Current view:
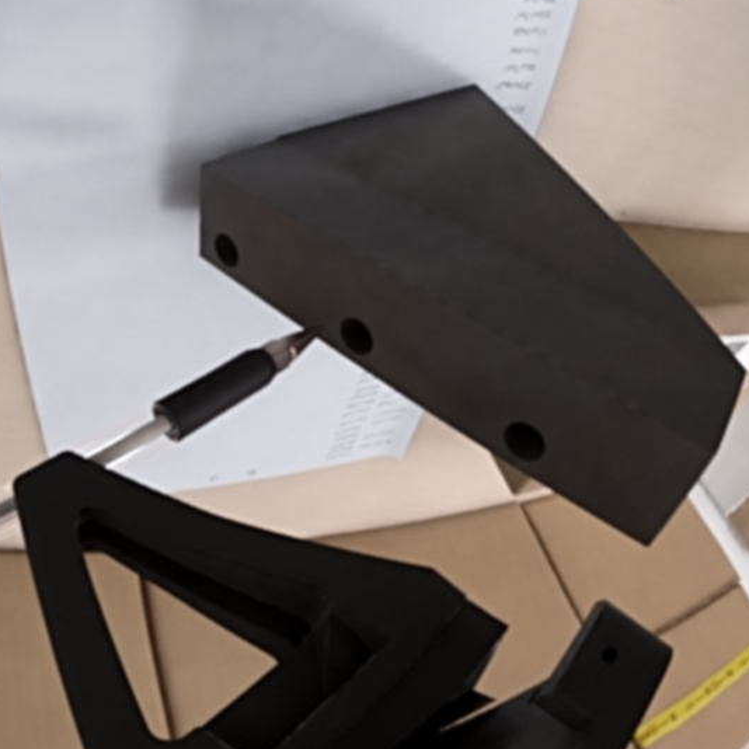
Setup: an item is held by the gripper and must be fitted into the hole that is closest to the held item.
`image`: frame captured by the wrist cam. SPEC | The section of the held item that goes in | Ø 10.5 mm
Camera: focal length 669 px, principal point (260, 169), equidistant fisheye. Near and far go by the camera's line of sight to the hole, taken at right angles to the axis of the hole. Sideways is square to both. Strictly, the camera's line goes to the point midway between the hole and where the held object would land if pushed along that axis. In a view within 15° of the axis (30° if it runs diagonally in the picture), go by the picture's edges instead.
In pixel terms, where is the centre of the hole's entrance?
(356, 336)
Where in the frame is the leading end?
(323, 325)
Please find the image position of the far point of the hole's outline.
(344, 343)
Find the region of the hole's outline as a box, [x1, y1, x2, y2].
[340, 317, 373, 355]
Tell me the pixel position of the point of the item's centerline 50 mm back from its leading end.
(176, 416)
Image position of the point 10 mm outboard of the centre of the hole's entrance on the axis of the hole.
(332, 352)
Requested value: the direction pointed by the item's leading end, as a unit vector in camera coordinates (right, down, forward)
[0.72, -0.28, 0.64]
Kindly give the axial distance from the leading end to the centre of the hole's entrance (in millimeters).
7.2 mm
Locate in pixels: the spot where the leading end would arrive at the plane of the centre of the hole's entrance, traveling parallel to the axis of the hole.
(341, 314)
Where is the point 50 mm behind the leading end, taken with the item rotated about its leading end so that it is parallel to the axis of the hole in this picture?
(173, 413)
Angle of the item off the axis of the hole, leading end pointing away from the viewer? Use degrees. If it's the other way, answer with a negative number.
0
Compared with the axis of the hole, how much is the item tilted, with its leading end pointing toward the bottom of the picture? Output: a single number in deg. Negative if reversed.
-1
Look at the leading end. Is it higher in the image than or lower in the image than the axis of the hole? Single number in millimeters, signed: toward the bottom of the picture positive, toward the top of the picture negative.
-7.3
